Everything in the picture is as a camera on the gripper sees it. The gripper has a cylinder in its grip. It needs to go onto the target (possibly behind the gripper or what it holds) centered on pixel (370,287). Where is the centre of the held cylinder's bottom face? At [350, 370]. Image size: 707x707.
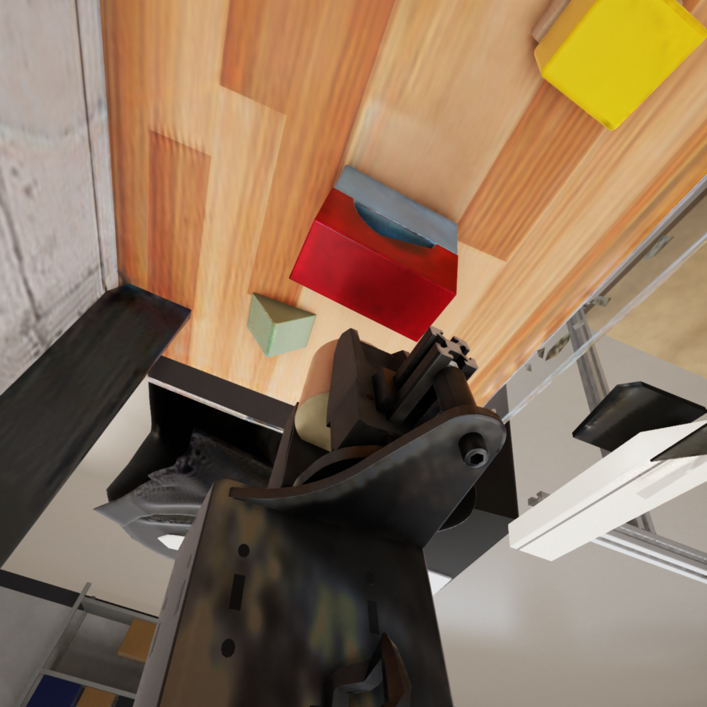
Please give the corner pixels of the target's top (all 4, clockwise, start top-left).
[313, 220], [457, 294], [417, 343], [287, 280]
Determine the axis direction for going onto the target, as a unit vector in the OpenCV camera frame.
[0.18, -0.68, 0.71]
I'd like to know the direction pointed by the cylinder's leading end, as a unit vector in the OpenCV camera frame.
[0.10, -0.58, 0.81]
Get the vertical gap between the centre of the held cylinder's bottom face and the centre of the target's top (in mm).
30.6 mm
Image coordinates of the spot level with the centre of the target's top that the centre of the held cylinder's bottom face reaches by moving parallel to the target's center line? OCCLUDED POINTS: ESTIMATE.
[364, 318]
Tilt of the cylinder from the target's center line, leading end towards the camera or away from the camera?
away
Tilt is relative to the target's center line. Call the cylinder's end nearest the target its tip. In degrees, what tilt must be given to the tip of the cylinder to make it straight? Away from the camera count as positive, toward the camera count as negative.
-9.0°
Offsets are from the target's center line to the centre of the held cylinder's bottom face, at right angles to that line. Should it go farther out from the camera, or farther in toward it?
Farther in toward the camera, 16.0 mm.
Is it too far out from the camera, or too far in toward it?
Too far out from the camera, 16.0 mm.
